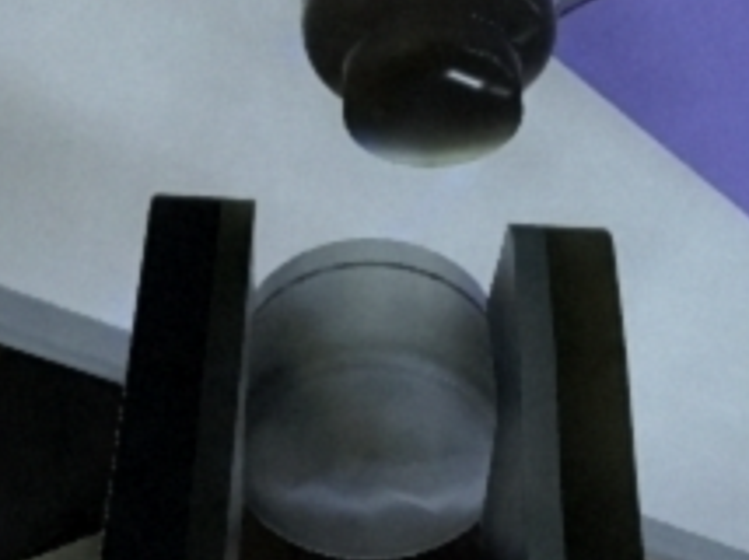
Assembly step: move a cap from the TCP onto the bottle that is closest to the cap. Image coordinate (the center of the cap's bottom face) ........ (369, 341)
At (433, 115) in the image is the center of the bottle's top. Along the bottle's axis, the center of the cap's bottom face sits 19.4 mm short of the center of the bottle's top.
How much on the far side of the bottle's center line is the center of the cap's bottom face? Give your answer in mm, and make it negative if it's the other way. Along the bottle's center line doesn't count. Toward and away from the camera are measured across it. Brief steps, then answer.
Leading end at (369, 341), bottle at (433, 115)
Gap along the axis ≈ 19.4 mm
Pushed straight on, it lands at (368, 148)
Its miss has a component of 32.1 px farther from the camera
Scale that way ≈ 6.67 px/mm
Offset = 32.1 / 6.67 = 4.8 mm
=> 4.8
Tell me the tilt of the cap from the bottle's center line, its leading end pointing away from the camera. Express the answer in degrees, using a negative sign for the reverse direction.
21
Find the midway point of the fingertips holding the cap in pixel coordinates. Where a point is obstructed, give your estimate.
(377, 281)
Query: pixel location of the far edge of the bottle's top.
(432, 168)
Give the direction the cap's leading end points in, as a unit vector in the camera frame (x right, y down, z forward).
[-0.01, -0.45, 0.89]
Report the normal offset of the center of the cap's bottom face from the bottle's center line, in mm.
7.6 mm
